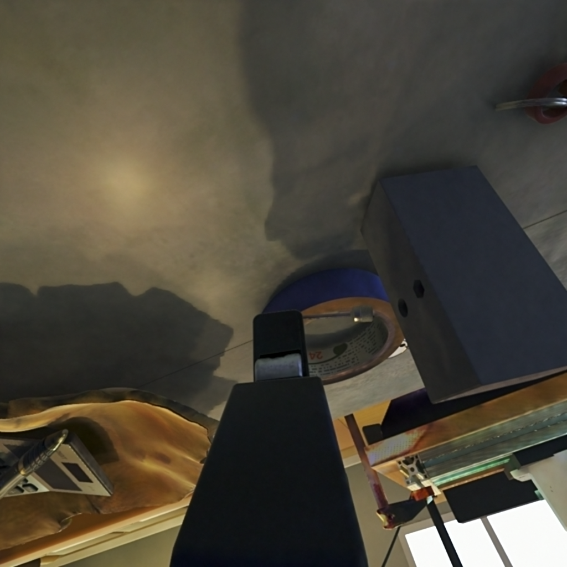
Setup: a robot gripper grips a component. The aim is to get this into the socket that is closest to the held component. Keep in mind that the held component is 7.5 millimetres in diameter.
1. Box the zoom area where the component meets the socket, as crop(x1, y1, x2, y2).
crop(290, 240, 450, 400)
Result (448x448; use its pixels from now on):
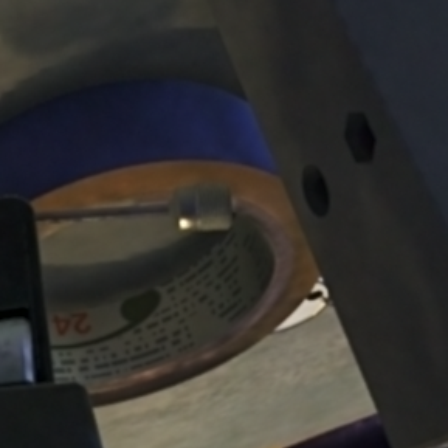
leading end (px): (228, 205)
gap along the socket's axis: 12.1 mm
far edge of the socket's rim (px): (303, 193)
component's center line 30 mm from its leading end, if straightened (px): (45, 241)
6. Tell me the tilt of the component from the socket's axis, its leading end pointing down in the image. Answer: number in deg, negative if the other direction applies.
7
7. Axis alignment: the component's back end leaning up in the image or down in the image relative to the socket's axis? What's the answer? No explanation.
up
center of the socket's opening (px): (315, 190)
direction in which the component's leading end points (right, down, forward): [0.99, -0.08, -0.09]
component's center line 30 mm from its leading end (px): (39, 217)
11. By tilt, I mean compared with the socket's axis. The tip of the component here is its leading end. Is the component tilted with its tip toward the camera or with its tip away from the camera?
It's tilted 11° with its tip toward the camera.
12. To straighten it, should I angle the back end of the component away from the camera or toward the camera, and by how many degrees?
Toward the camera, 11 degrees
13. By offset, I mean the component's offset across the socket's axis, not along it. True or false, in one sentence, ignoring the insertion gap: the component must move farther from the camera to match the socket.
False, it must not move farther from the camera.
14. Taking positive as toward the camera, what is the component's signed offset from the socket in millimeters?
-5.3 mm
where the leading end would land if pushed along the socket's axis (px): (299, 191)
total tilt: 14 degrees
